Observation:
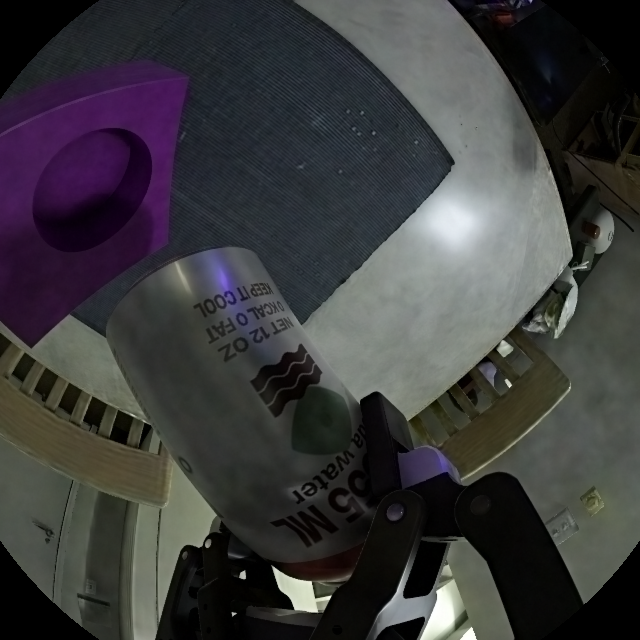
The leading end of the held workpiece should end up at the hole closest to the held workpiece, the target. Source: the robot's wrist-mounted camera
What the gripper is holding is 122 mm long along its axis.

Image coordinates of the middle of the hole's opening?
[94, 194]
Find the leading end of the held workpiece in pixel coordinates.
[177, 291]
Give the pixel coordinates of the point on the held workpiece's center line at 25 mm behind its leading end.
[208, 346]
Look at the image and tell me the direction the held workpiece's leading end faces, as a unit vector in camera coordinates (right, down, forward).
[-0.58, -0.81, 0.07]
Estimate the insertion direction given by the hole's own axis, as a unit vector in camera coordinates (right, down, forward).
[-0.74, -0.68, -0.04]
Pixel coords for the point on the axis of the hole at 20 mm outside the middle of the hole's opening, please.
[109, 214]
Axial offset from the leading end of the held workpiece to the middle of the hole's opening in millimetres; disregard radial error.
76.3 mm
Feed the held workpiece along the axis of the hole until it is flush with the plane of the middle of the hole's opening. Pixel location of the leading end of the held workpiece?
[96, 194]
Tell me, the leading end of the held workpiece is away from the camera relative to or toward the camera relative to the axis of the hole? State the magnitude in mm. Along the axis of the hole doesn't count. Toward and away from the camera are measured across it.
0.7 mm away
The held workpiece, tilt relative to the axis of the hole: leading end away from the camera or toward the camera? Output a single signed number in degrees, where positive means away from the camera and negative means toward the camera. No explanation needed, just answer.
2
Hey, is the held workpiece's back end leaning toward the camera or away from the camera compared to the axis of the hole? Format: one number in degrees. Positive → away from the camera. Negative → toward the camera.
-2
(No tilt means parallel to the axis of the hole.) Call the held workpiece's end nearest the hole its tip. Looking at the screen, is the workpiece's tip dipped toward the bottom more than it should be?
No
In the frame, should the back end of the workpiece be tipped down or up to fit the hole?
up
